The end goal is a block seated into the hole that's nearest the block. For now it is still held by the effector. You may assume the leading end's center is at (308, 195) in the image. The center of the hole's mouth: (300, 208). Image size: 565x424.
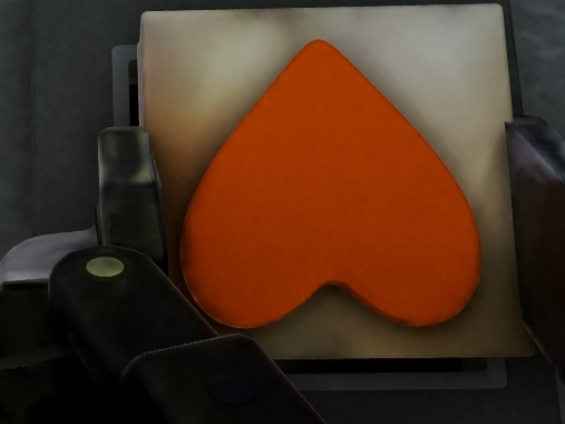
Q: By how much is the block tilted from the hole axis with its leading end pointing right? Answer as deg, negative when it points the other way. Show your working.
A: Leading end at (308, 195)
20 mm back along its center line: (334, 174)
If it were straight, that would be at (332, 165)
The difference has a component of 0.9 px right
At about 7.55 px/mm, that's 0.9 / 7.55 = 0.1 mm
Its tail end leans asin(0.1 / 20) = 0° that way
Answer: 0
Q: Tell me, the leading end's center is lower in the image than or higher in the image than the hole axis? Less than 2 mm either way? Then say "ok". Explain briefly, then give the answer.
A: Leading end at (308, 195), hole at (300, 208)
Gap along the axis ≈ 6.9 mm
Pushed straight in, it lands at (301, 204)
Its miss has a component of 4.4 px up in the image
Scale that way ≈ 6.34 px/mm
Offset = 4.4 / 6.34 = 0.7 mm
Answer: ok
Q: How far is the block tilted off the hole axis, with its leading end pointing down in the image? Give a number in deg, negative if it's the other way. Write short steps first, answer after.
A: Leading end at (308, 195)
20 mm back along its center line: (334, 174)
If it were straight, that would be at (332, 165)
The difference has a component of 9.7 px down in the image
At about 7.32 px/mm, that's 9.7 / 7.32 = 1.3 mm
Its tail end leans asin(1.3 / 20) = 4° that way, so its leading end points up in the image
Answer: -4
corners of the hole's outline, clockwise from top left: (128, 59), (454, 52), (488, 371), (137, 375)
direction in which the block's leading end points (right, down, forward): [0.04, 0.21, 0.98]
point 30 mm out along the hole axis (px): (336, 164)
